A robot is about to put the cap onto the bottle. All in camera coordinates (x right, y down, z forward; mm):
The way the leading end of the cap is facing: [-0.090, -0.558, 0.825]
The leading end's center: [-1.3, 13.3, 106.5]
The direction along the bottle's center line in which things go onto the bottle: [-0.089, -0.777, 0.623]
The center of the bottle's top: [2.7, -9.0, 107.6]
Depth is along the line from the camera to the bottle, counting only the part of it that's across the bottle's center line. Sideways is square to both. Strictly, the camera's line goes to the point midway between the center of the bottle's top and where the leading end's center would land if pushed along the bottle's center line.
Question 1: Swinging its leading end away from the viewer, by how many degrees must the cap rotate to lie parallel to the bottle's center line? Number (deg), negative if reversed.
-17

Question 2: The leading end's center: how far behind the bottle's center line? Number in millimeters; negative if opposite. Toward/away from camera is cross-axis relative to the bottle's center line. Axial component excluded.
+12.7

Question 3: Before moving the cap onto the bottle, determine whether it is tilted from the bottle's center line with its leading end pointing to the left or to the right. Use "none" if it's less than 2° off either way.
none

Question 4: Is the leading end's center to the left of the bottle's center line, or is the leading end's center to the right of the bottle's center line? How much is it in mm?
6.5 mm left
